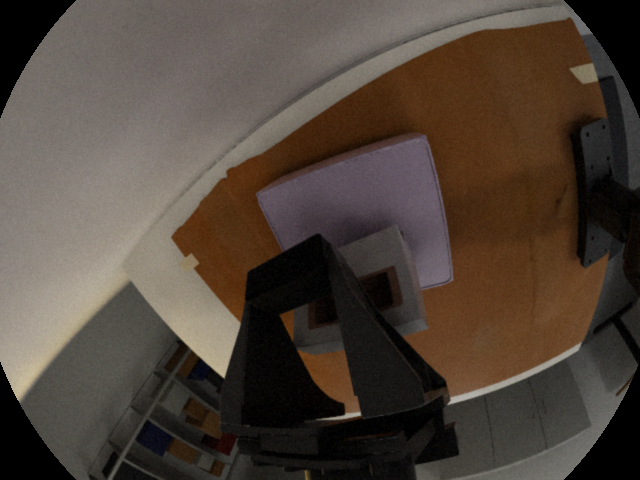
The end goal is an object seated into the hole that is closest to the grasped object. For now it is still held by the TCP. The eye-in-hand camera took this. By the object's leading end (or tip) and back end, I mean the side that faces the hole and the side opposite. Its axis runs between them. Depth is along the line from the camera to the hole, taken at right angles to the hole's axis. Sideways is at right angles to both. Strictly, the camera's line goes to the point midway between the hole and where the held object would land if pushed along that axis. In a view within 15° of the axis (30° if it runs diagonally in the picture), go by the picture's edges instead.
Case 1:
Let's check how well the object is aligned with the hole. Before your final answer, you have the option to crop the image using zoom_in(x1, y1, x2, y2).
zoom_in(260, 220, 460, 420)
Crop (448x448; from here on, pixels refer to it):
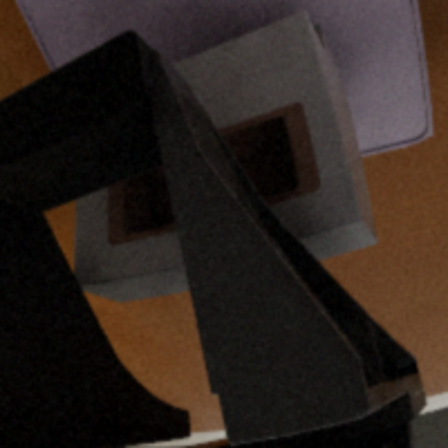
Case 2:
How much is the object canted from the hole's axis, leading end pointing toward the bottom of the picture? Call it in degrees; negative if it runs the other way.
-1
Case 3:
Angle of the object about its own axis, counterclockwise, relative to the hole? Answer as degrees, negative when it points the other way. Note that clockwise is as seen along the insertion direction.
5
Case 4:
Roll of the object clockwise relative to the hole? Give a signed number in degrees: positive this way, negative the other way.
-5
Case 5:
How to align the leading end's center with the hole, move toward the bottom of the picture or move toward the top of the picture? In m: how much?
0.0093 m up
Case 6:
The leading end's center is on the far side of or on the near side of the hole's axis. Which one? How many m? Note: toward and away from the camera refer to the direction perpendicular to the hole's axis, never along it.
0.0095 m to the far side
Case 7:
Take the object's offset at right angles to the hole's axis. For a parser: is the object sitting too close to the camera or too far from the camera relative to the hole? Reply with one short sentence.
It is too far from the camera.
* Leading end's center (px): [109, 153]
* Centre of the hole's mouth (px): [202, 178]
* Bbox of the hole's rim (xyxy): [123, 114, 299, 235]
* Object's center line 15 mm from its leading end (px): [72, 128]
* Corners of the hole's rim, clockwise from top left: [123, 168], [284, 114], [299, 187], [123, 235]
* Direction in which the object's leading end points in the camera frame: [0.55, 0.53, 0.65]
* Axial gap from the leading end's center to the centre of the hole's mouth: 0.0259 m
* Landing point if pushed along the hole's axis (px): [161, 188]
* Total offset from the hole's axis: 0.0133 m
